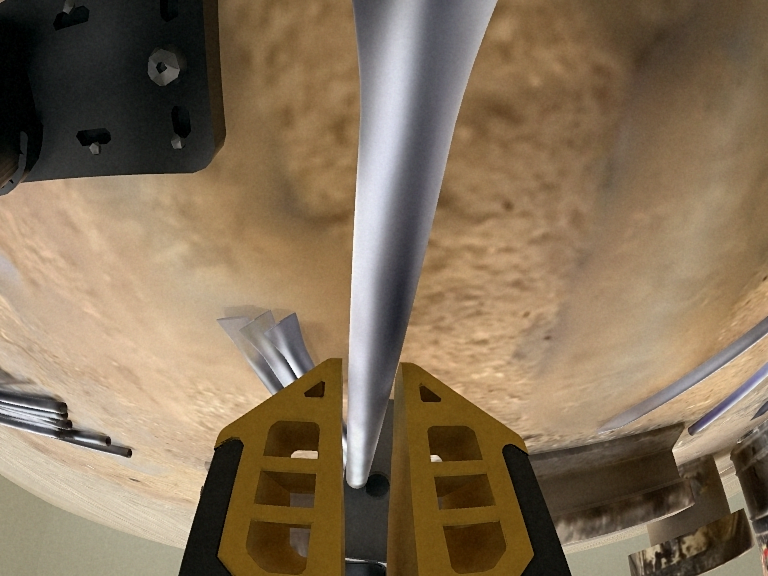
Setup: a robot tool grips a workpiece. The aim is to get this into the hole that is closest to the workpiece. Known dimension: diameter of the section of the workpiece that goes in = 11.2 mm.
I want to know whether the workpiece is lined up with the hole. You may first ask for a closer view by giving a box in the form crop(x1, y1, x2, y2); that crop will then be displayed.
crop(300, 420, 410, 530)
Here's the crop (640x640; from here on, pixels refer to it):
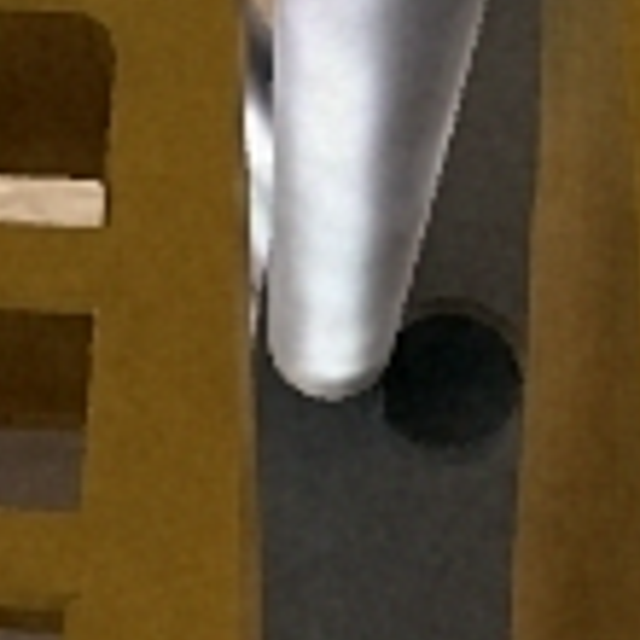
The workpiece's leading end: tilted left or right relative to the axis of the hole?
left
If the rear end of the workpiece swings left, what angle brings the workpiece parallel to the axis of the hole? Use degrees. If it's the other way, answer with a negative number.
6
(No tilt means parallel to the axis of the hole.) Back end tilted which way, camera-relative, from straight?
Toward the camera.
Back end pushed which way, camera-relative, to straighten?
Away from the camera.
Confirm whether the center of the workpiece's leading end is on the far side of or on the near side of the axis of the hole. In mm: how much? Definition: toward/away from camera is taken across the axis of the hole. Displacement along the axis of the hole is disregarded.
far side, 7 mm
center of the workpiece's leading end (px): (330, 340)
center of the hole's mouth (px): (446, 381)
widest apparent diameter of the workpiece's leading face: 123 px
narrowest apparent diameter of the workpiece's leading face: 114 px
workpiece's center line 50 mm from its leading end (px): (349, 205)
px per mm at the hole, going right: 10.9
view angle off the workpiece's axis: 12 degrees
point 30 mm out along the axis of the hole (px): (422, 281)
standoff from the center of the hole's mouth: 1 mm
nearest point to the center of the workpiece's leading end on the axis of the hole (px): (445, 378)
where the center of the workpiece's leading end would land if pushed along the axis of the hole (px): (331, 343)
